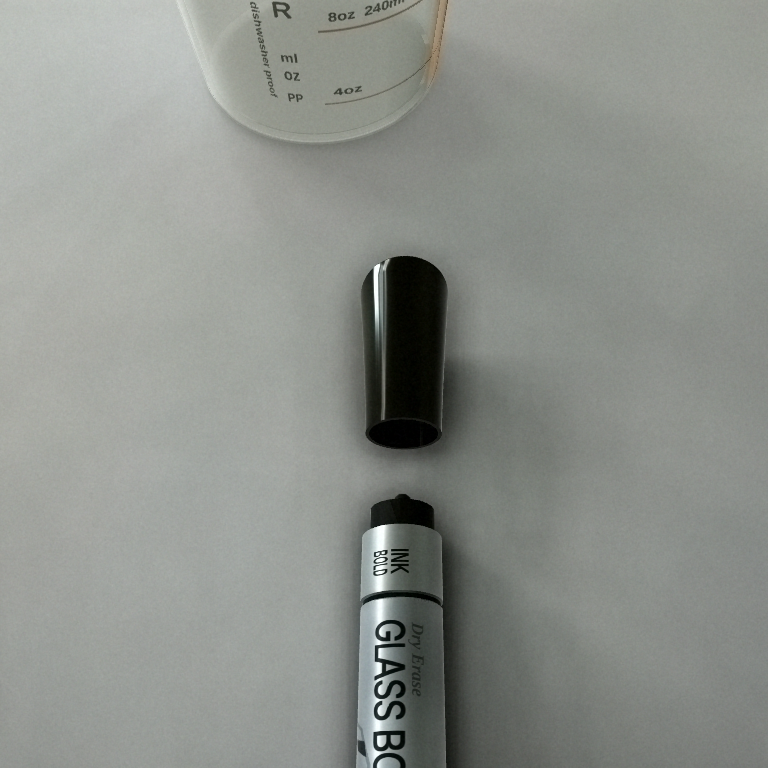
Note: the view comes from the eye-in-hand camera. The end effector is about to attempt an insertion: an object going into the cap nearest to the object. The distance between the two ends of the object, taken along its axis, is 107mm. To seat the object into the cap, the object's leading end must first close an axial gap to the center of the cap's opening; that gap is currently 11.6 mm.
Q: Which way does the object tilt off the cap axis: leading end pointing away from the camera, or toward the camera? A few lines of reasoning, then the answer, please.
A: Leading end at (402, 494)
30 mm back along its center line: (401, 639)
If it were straight, that would be at (401, 641)
The difference has a component of 1.8 px toward the camera
At about 1.02 px/mm, that's 1.8 / 1.02 = 1.8 mm
Its tail end leans asin(1.8 / 30) = 3° that way, so its leading end points away from the camera
=> Away

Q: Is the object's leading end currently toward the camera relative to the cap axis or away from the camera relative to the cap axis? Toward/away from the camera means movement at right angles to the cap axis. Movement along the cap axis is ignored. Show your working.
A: Leading end at (402, 494), cap at (403, 434)
Gap along the axis ≈ 11.6 mm
Pushed straight in, it lands at (402, 443)
Its miss has a component of 9.1 px away from the camera
Scale that way ≈ 1.91 px/mm
Offset = 9.1 / 1.91 = 4.8 mm
=> Away
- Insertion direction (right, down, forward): [0.01, -0.89, 0.46]
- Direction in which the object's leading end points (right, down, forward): [0.01, -0.86, 0.52]
